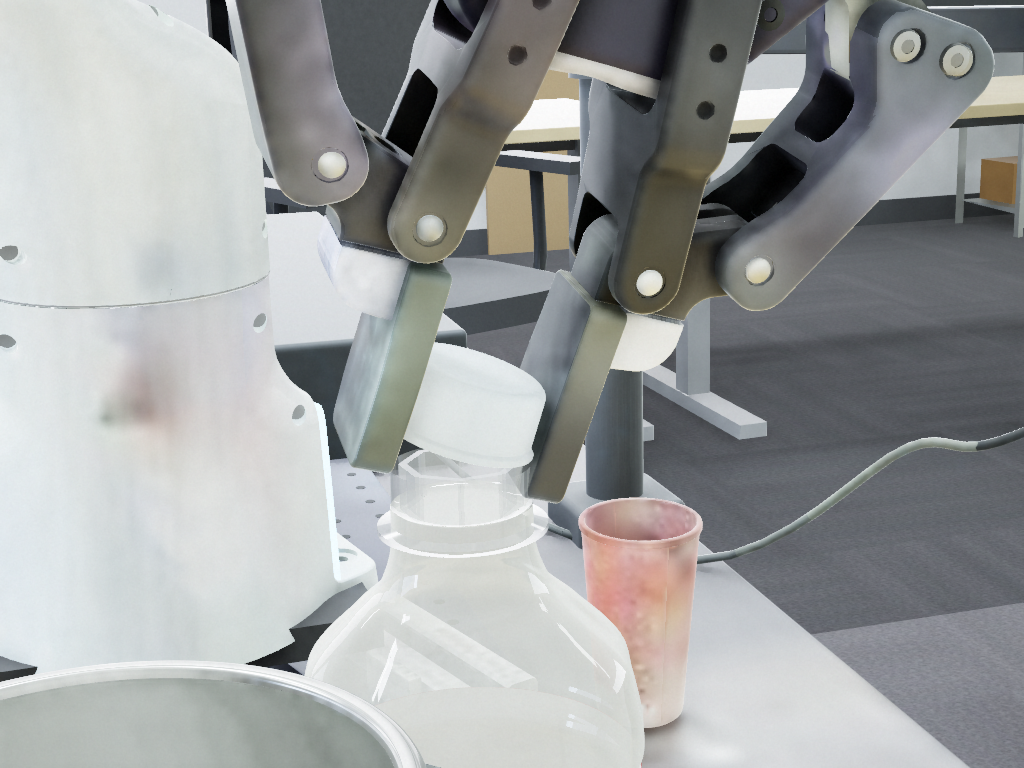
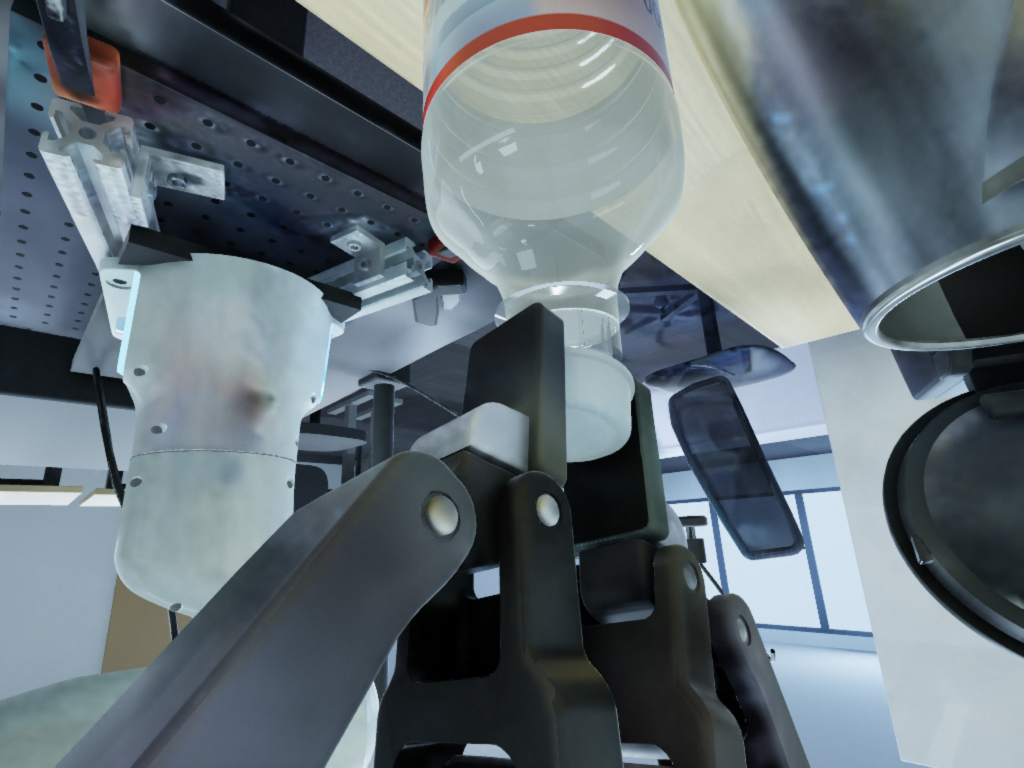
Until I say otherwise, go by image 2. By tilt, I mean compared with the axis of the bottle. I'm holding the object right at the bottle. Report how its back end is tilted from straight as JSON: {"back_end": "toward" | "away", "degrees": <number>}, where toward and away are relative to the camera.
{"back_end": "toward", "degrees": 18.6}
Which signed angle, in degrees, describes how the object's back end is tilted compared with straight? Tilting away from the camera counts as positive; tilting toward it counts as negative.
-18.6°
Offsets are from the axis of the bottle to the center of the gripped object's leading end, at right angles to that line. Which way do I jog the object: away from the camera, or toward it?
toward
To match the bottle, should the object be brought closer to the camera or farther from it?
Closer
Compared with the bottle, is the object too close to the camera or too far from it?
Too far
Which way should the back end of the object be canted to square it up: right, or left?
It should be canted right.
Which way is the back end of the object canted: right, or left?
It's canted left.
